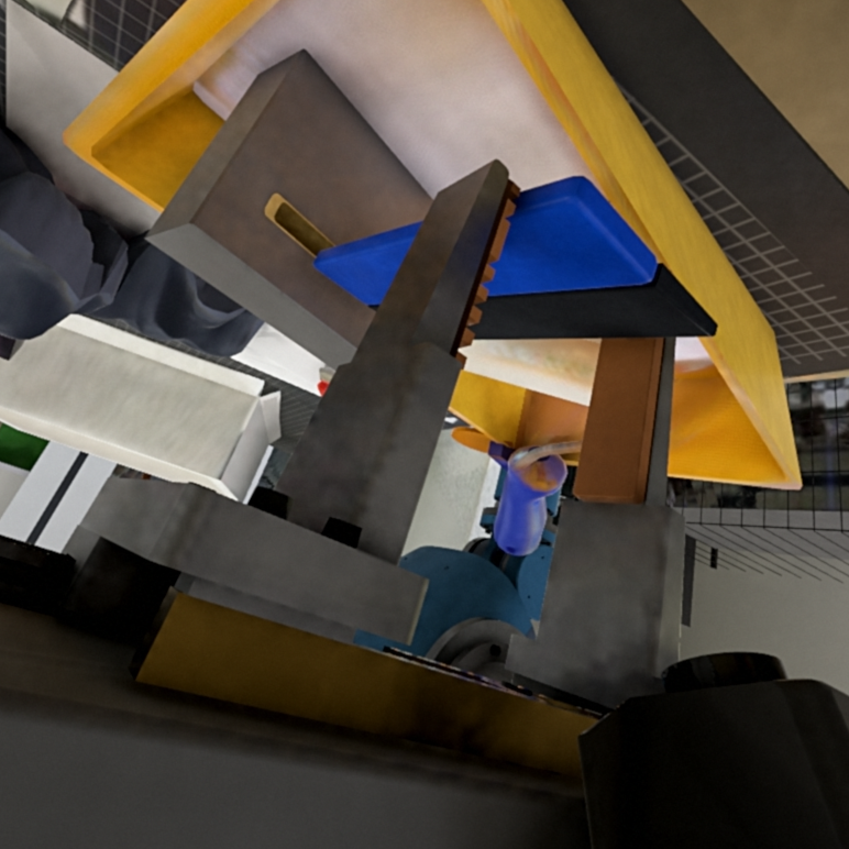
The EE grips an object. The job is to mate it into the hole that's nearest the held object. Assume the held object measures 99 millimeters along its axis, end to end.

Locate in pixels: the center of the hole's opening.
[335, 260]
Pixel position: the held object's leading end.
[373, 301]
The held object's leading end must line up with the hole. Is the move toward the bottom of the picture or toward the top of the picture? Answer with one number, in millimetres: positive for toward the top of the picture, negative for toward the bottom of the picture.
14.8
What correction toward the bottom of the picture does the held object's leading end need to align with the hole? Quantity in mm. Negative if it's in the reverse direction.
-14.8
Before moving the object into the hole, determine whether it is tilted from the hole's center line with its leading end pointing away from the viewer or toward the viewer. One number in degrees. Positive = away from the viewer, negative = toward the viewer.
14
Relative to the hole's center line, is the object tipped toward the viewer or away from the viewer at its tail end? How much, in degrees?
toward, 14°
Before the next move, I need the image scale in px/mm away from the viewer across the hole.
2.4
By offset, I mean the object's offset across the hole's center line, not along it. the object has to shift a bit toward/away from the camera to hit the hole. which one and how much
toward, 3.4 mm
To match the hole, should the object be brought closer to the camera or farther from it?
Closer
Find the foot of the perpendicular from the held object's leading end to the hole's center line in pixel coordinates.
[358, 255]
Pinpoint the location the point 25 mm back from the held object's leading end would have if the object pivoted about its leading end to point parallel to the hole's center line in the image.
[435, 294]
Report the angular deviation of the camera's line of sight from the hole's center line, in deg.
42°
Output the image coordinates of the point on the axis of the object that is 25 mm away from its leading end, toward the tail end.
[420, 297]
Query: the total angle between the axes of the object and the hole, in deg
14°
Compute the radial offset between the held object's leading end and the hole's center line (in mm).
15.2 mm
